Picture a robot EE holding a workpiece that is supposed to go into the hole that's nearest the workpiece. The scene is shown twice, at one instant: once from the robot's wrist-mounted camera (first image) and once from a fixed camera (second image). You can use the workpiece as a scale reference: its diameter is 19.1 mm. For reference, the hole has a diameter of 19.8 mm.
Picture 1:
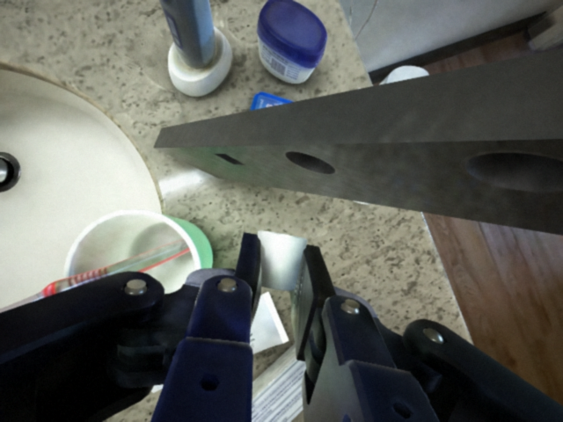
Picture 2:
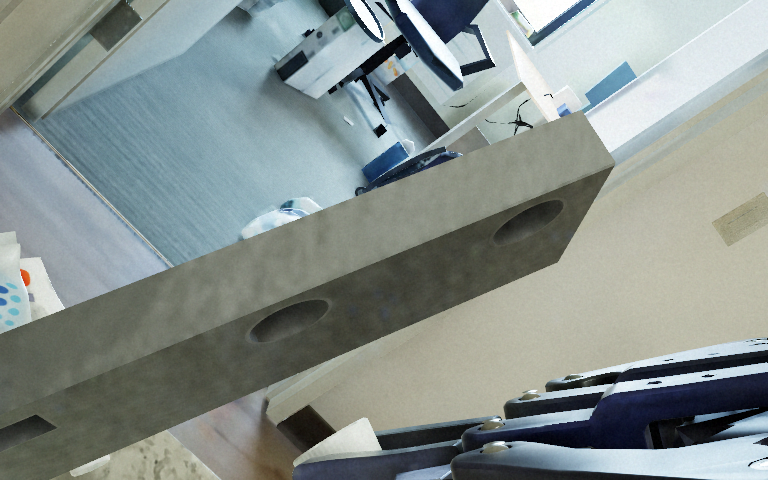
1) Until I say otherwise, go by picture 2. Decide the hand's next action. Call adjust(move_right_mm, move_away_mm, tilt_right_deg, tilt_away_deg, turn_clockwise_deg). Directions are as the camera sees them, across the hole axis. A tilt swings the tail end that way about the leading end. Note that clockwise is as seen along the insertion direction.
adjust(2.1, -1.6, -7, -8, 0)
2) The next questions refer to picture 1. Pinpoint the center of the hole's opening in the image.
[310, 163]
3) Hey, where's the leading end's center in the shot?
[283, 234]
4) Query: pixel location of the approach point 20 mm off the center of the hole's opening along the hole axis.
[291, 213]
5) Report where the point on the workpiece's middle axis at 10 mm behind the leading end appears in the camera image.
[278, 261]
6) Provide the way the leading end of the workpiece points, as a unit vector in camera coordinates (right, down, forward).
[0.18, -0.98, 0.11]
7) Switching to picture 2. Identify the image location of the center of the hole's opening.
[289, 321]
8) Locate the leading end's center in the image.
[329, 438]
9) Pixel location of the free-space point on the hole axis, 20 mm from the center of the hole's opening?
[322, 398]
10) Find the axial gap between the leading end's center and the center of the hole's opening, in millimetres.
28.5
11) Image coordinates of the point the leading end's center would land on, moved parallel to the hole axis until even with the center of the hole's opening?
[282, 327]
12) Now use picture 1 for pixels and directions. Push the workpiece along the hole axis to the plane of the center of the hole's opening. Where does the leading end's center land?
[309, 165]
